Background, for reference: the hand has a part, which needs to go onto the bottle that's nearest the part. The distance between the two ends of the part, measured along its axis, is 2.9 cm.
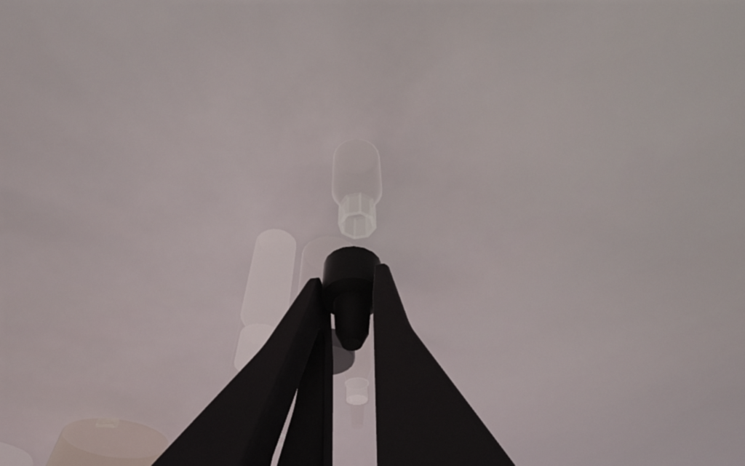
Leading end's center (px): [352, 267]
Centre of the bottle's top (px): [357, 225]
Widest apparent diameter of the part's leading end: 58 px
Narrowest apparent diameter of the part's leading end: 40 px
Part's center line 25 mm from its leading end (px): [351, 332]
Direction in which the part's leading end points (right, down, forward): [-0.01, -0.66, 0.76]
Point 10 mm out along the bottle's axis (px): [357, 245]
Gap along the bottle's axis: 24.4 mm
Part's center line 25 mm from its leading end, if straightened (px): [352, 334]

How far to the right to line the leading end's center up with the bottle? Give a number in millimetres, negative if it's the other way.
+1.6

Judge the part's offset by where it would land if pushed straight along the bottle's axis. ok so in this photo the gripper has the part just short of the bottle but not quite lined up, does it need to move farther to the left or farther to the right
farther to the right

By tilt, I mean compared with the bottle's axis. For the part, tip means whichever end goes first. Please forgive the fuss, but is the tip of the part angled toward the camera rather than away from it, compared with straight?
No

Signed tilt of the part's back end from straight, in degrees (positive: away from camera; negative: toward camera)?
-3°

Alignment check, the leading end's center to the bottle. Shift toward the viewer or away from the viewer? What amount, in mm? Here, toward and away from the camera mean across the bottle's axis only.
Away, 4.8 mm
